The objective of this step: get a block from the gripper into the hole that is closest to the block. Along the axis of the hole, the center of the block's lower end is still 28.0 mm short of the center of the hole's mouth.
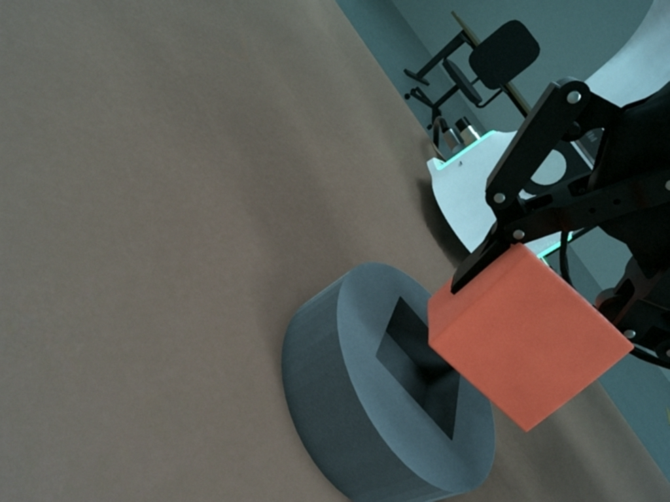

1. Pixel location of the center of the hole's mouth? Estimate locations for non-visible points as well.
[423, 361]
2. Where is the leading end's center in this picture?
[470, 358]
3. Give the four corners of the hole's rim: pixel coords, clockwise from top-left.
[399, 295], [462, 366], [452, 441], [374, 356]
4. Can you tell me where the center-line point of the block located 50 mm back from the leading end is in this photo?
[545, 293]
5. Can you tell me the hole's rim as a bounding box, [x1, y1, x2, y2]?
[374, 295, 462, 441]
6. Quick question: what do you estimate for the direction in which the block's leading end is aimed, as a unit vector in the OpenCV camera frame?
[-0.64, 0.71, 0.30]
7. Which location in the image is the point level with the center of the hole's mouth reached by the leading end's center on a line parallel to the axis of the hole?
[428, 378]
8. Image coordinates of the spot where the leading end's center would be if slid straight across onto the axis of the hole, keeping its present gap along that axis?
[464, 341]
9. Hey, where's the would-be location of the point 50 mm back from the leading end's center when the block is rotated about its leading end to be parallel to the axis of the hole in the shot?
[560, 315]
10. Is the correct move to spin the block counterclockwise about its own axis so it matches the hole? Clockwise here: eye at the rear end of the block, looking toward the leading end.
yes
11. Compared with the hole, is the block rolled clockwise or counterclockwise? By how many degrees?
clockwise, 3°
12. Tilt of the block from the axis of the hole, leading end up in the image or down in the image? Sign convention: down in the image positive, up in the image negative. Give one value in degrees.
14
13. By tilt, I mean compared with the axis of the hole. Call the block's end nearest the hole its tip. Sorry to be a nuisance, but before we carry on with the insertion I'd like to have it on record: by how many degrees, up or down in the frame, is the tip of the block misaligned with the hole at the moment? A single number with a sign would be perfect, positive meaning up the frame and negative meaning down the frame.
-14°
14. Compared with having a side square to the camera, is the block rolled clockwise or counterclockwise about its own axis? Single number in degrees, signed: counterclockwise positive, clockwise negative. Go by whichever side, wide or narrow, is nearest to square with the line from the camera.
23
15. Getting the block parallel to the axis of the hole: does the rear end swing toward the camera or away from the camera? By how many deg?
toward, 9°
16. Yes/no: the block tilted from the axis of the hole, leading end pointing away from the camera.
no
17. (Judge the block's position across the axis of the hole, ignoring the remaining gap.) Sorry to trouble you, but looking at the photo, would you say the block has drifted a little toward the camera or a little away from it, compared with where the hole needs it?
toward
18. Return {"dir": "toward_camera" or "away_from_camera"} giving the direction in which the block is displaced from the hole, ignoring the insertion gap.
{"dir": "toward_camera"}
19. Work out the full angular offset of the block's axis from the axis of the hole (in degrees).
17°
